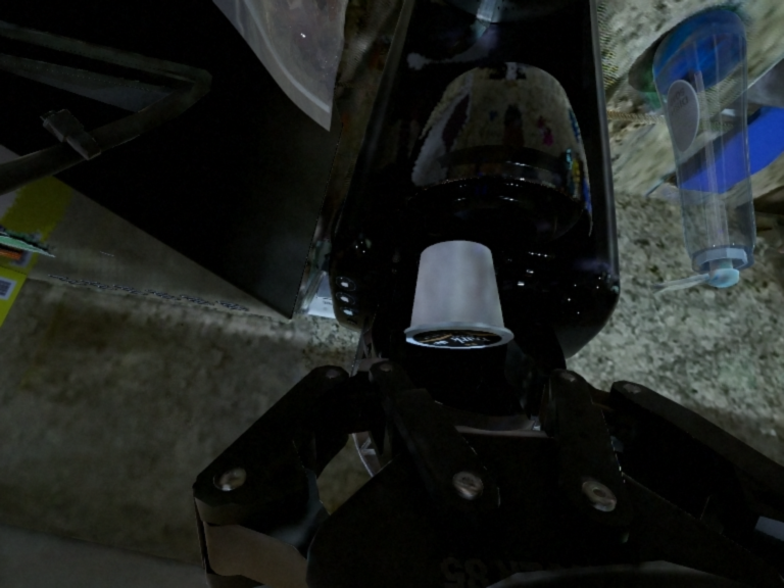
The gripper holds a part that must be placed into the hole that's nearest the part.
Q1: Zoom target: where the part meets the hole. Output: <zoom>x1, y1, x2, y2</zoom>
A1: <zoom>370, 120, 650, 400</zoom>
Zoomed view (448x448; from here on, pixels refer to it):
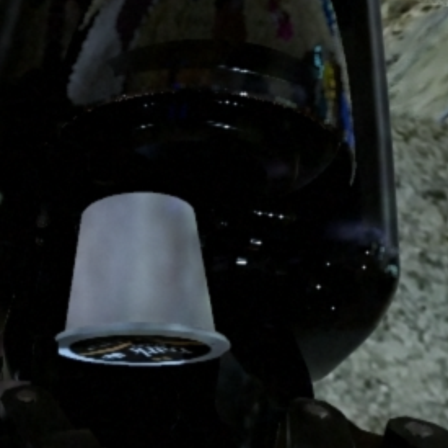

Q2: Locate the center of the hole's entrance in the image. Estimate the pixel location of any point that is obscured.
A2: [186, 180]

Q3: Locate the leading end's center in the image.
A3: [136, 218]

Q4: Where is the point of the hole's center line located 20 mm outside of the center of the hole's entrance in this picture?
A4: [180, 239]

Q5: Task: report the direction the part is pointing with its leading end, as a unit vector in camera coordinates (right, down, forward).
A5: [0.05, -0.95, 0.32]

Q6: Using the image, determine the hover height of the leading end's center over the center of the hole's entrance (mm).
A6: 13 mm

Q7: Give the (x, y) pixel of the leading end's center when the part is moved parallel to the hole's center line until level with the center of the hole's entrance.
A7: [141, 183]

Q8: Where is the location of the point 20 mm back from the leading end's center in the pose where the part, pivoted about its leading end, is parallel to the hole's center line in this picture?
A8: [129, 276]

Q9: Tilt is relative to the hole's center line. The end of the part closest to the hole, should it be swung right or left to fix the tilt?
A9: It should be swung right.

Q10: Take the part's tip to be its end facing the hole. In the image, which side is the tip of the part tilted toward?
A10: Left

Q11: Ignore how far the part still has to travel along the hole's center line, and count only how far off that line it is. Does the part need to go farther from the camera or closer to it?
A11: Closer to the camera, by 4 mm.

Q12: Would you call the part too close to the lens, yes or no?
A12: No

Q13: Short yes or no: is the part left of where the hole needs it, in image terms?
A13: Yes

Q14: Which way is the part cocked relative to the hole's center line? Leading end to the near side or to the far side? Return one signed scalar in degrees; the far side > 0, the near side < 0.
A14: 1
